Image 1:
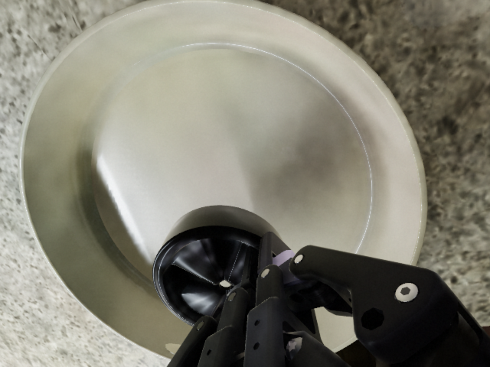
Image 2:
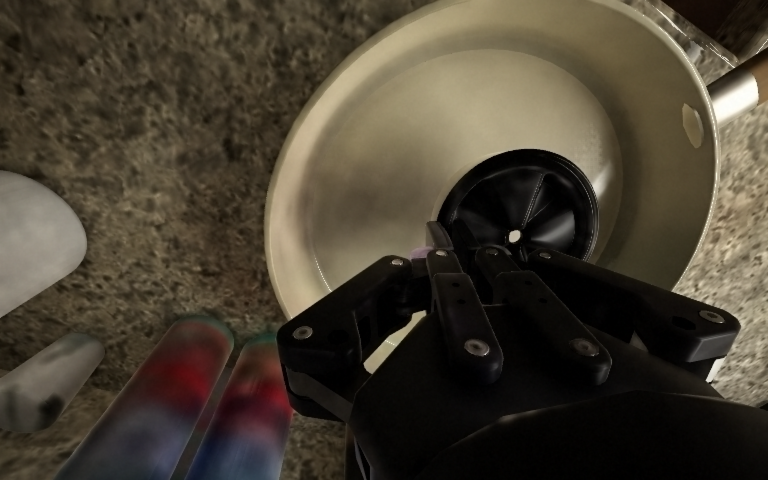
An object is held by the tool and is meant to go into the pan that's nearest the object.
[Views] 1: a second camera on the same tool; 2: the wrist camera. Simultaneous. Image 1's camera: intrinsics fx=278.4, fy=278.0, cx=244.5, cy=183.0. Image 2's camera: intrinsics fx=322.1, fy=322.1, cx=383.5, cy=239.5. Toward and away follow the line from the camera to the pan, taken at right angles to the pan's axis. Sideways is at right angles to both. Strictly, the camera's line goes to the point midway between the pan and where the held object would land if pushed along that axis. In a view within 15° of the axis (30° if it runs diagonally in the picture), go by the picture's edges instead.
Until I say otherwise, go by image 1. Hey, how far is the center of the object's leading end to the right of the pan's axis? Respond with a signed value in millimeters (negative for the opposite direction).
21.1
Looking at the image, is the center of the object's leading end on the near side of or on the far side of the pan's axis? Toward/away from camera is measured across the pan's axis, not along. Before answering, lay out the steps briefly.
Image 1: leading end at (226, 257), pan at (205, 231)
Image 2: leading end at (499, 225), pan at (491, 257)
Let g be the gap along the axis, d the offset away from image 1's camera, and s the offset to the right in image 1
s ≈ 21.1 mm
In image 1 it looks 9.6 mm out along the axis: 0.56 g + 0.82 d - 0.08 s = 9.6
In image 2 it looks 15.3 mm across the axis (right is positive): 0.98 d + 0.2 s = 15.3
Solving: g = 3.6 mm, d = 11.3 mm
=> Far side
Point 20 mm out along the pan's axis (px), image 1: (196, 247)
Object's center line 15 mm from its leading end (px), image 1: (223, 272)
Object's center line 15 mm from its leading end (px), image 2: (509, 234)
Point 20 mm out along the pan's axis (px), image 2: (503, 273)
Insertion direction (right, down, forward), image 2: [-0.06, -0.43, 0.90]
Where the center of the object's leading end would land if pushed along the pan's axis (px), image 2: (497, 223)
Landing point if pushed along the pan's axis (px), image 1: (227, 254)
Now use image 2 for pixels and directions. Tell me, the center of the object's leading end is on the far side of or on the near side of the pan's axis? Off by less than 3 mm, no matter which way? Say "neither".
Near side
